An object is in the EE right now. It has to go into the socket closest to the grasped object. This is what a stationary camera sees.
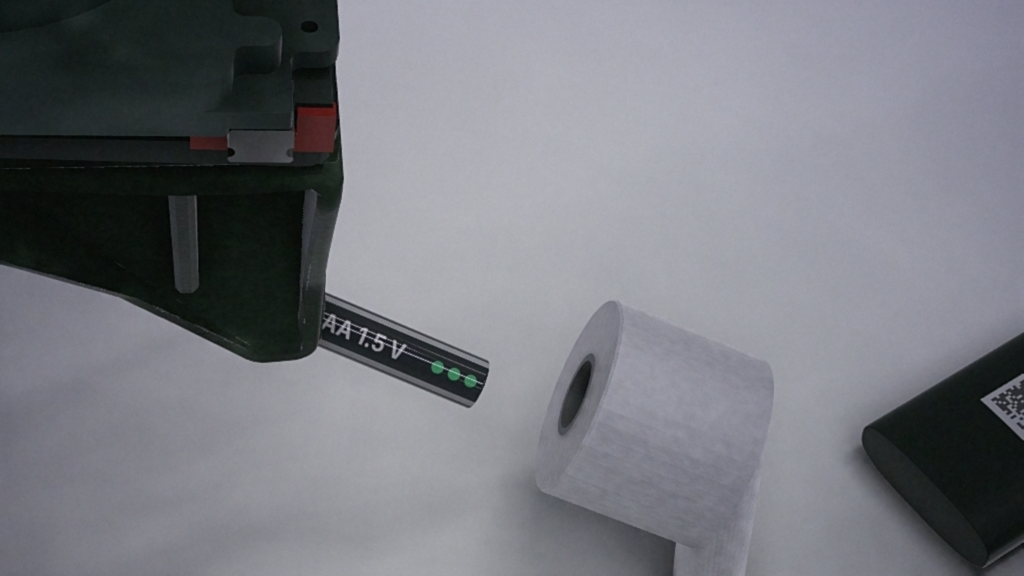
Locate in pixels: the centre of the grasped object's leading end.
(480, 385)
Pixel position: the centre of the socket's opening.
(576, 394)
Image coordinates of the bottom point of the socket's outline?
(563, 428)
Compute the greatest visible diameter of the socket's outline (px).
73 px
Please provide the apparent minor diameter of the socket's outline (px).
17 px
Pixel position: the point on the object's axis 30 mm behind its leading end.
(339, 326)
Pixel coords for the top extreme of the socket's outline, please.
(589, 360)
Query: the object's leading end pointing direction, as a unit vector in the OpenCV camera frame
[0.90, 0.39, 0.22]
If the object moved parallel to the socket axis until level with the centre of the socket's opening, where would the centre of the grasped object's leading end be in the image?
(564, 417)
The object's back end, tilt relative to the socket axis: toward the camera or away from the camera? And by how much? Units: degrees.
Toward, 3 degrees
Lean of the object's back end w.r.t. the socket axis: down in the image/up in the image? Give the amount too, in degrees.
Up, 1 degree
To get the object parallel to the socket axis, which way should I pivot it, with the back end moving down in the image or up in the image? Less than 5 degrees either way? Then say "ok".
ok
